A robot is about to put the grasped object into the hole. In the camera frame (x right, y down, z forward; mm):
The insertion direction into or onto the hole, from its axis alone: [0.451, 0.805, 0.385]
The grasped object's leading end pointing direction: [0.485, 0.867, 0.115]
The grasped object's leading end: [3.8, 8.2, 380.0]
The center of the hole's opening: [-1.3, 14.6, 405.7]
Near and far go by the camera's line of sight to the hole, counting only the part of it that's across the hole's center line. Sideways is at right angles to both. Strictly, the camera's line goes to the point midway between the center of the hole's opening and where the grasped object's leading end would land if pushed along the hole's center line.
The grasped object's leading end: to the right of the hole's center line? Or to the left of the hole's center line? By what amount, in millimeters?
7.4 mm right
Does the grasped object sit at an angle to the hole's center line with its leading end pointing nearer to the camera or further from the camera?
Nearer
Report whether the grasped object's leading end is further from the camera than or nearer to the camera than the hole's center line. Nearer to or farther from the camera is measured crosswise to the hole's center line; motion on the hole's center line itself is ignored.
Nearer
